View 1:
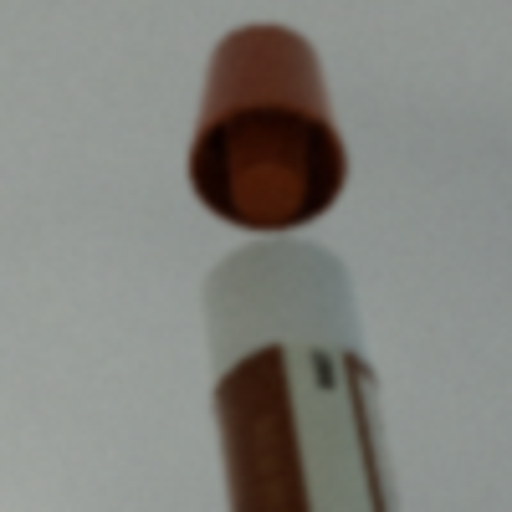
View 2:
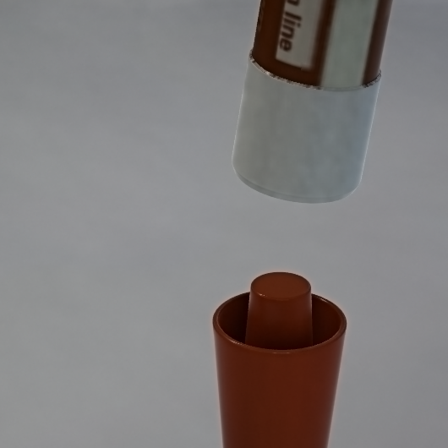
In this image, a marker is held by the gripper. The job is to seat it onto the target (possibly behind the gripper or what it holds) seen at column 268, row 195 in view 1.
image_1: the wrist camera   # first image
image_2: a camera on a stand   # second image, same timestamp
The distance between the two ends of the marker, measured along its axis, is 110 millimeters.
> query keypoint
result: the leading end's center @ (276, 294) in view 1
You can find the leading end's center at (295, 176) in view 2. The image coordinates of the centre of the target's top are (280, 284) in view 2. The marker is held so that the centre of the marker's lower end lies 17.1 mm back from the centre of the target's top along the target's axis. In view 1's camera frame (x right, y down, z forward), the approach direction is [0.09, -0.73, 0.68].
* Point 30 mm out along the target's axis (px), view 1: (272, 356)
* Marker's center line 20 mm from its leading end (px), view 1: (299, 422)
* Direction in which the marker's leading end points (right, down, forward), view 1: [-0.02, -0.78, 0.63]
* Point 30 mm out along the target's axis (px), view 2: (287, 84)
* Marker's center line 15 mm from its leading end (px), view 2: (312, 74)
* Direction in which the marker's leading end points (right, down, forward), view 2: [-0.13, 0.87, 0.47]
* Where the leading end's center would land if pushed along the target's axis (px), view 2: (291, 288)
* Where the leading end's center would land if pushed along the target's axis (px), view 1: (274, 206)
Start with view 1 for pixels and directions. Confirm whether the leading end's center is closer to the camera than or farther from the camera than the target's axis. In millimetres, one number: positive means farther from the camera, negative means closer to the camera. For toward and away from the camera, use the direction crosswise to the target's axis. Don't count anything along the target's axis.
1.6
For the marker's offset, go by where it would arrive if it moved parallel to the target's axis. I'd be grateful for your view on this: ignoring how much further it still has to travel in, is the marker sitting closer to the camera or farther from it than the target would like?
farther
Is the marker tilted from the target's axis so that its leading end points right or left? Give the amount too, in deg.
6° left
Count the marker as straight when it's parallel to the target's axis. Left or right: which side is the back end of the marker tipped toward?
Right
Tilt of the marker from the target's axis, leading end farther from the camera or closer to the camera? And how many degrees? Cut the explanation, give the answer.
4° closer
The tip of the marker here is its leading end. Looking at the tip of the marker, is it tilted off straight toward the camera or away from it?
Toward
